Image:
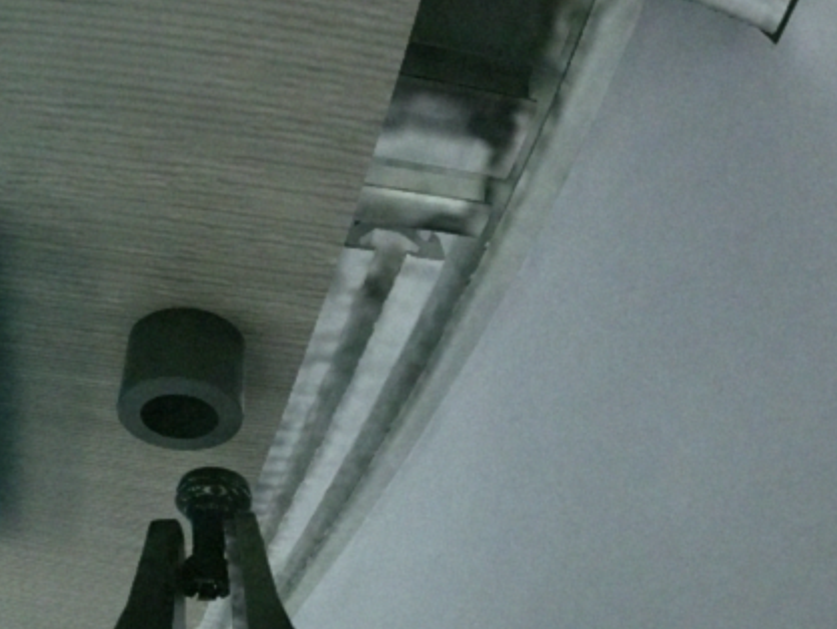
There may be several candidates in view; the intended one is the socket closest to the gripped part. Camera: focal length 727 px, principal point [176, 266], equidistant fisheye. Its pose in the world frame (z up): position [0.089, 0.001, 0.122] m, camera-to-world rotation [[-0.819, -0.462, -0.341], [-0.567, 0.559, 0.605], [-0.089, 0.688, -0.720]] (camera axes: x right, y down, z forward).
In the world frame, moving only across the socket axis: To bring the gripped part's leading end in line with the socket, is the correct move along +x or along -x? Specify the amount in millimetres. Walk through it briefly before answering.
Move right ≈ -9.7 mm, along [-0.83, -0.55, 0.00]
Move to the far side ≈ -2.6 mm, along [-0.55, 0.83, 0.00]
x: -9.7 × -0.83 + -2.6 × -0.55 = 9.5 mm
So: +x, 9.5 mm
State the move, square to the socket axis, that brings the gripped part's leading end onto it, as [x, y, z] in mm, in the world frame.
[9.6, 3.2, 0.0]
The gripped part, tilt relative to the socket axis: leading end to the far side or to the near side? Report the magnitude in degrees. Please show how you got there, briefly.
If it were straight, the gripped part would be seen about 61° from end-on
It's seen about 55° from end-on
Its tail end leans 61 - 55 = 6° to the near side, so its leading end points to the far side
So: far side, 6°
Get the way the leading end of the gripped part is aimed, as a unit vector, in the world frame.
[-0.07, 0.08, -0.99]
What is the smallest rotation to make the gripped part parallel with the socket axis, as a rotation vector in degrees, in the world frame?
[-4, -4, 0]
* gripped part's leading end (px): [214, 487]
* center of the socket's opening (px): [179, 417]
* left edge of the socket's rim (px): [140, 414]
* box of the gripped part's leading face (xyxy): [177, 465, 251, 507]
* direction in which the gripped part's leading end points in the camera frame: [0.11, -0.61, 0.79]
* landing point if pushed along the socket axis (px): [218, 426]
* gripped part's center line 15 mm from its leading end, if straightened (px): [210, 545]
